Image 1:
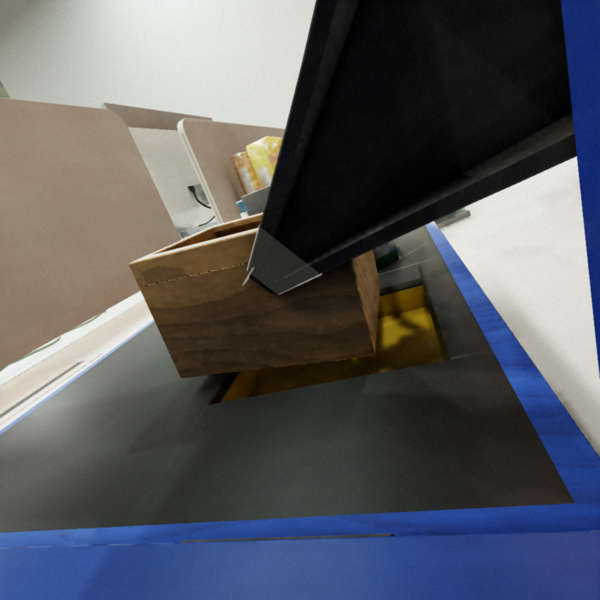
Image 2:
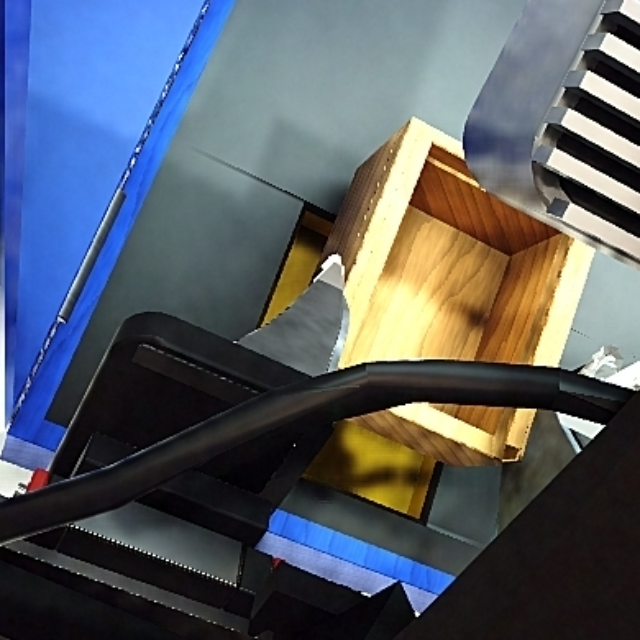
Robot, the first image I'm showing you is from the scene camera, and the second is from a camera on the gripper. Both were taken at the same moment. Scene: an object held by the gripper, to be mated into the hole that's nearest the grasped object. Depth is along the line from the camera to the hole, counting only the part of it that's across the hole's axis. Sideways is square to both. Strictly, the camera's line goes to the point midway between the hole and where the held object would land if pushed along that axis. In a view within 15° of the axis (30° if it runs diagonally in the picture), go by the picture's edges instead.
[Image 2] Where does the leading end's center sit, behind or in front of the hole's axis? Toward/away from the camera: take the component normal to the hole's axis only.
Behind
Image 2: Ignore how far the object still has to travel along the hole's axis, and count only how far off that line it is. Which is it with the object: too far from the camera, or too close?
Too far from the camera, 12.8 mm.
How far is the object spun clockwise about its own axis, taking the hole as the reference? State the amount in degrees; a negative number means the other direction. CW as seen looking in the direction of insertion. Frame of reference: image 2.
1
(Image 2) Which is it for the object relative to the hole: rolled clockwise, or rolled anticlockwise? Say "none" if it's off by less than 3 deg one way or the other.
none
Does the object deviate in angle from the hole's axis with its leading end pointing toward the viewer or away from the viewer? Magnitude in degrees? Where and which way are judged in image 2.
4 deg away
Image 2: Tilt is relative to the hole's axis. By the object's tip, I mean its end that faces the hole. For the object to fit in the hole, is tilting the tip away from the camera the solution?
No
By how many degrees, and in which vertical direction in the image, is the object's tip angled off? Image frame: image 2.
3° up
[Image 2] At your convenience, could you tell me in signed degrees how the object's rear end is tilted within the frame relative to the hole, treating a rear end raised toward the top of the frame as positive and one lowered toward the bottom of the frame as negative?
-3°
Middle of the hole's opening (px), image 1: (329, 332)
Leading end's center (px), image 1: (291, 327)
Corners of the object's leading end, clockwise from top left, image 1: (242, 309), (380, 285), (375, 356), (180, 378)
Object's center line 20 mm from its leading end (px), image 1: (272, 267)
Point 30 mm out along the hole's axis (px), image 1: (292, 235)
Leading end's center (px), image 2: (404, 316)
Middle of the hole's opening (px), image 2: (364, 360)
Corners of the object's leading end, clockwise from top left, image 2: (357, 167), (526, 255), (453, 467), (267, 386)
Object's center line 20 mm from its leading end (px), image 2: (440, 301)
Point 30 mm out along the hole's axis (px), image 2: (420, 330)
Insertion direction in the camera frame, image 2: [-0.39, 0.24, 0.89]
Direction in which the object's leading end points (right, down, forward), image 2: [-0.36, 0.16, 0.92]
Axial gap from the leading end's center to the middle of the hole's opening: 2.6 mm
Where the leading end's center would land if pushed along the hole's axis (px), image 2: (400, 319)
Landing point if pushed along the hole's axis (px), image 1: (294, 334)
